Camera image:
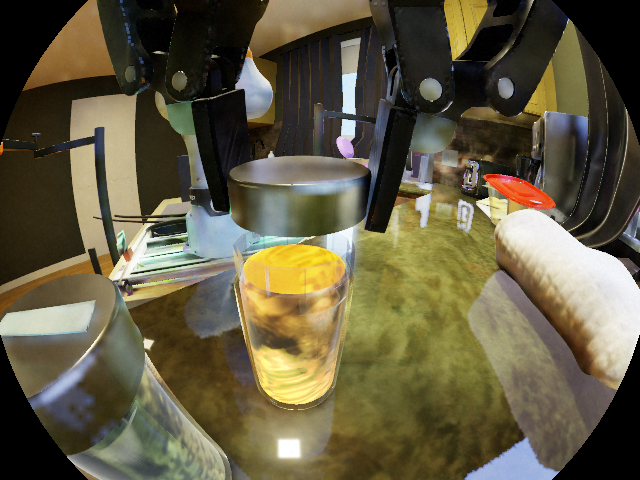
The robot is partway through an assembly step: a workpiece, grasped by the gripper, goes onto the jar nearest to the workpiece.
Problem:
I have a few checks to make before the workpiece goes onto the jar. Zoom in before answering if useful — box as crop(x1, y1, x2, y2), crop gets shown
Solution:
crop(210, 130, 420, 340)
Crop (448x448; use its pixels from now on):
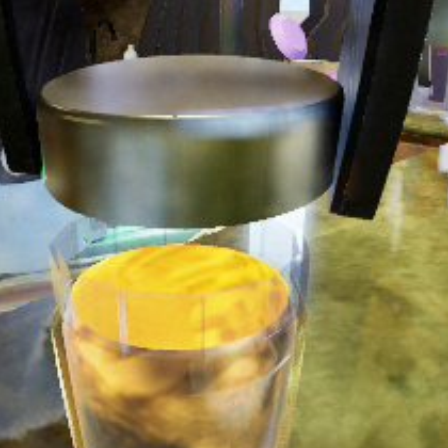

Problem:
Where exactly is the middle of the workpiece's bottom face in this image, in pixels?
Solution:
[189, 158]

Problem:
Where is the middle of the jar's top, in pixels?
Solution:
[178, 235]

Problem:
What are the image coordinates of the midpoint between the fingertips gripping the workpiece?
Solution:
[189, 169]

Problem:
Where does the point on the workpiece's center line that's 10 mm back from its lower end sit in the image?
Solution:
[188, 95]

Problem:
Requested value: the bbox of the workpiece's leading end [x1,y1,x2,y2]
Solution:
[42, 118, 336, 230]

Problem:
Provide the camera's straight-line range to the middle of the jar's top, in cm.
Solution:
7.5 cm

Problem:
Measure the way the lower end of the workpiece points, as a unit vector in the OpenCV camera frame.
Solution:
[-0.02, 0.87, 0.49]

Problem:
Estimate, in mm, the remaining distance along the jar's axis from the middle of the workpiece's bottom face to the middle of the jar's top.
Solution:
11 mm

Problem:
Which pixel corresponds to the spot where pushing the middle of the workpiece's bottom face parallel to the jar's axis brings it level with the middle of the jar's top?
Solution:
[189, 225]

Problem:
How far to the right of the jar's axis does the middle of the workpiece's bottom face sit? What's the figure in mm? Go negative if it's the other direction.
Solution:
+2

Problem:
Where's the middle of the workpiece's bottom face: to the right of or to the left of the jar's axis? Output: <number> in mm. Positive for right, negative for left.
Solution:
+2

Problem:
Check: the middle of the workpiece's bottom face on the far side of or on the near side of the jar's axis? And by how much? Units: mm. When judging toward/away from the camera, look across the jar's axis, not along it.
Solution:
far side, 4 mm

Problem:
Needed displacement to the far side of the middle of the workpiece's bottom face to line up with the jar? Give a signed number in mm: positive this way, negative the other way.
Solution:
-4

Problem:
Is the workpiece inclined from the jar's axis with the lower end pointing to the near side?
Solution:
no

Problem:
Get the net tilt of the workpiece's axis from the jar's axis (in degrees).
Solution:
9.0°
